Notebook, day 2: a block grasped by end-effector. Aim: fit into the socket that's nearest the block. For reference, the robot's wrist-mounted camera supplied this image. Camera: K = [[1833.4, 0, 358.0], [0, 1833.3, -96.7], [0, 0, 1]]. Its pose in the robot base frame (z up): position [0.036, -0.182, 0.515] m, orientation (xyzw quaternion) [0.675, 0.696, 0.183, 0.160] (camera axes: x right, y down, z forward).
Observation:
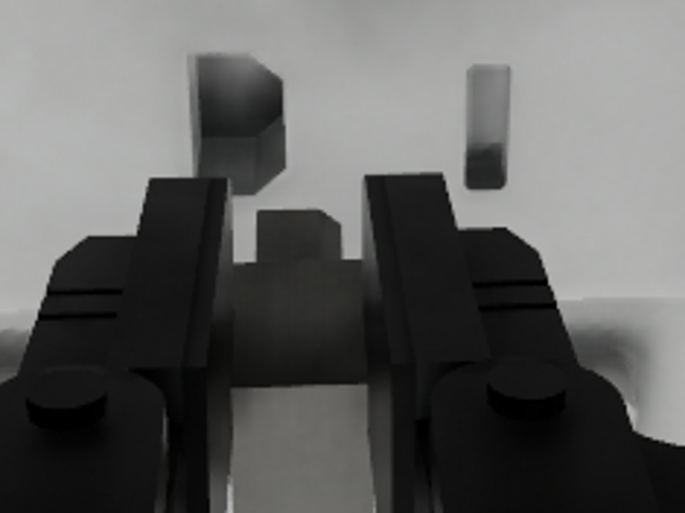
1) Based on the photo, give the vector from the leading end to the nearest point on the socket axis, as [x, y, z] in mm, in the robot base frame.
[-1.7, -6.9, 0.0]

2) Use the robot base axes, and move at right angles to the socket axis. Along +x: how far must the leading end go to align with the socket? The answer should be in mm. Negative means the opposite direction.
-2

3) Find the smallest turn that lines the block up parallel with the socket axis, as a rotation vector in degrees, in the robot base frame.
[0, -1, 0]

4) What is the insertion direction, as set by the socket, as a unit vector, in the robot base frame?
[0.00, 0.00, -1.00]

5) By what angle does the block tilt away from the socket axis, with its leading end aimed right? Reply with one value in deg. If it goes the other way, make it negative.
0

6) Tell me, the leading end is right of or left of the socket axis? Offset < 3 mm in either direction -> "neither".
right

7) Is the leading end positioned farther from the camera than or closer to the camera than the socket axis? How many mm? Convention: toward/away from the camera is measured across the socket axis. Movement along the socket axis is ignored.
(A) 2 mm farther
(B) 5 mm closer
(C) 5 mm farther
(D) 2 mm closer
A

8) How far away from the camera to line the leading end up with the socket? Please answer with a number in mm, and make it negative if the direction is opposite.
-2

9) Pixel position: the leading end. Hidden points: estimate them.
(301, 275)

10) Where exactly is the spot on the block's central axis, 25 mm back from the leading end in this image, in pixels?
(302, 469)

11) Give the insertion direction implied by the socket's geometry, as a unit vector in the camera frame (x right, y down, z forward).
[-0.02, -0.47, 0.88]

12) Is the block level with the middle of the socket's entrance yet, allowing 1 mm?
no

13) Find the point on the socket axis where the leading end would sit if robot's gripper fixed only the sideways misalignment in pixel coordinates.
(230, 261)

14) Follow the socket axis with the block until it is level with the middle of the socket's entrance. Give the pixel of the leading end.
(302, 140)
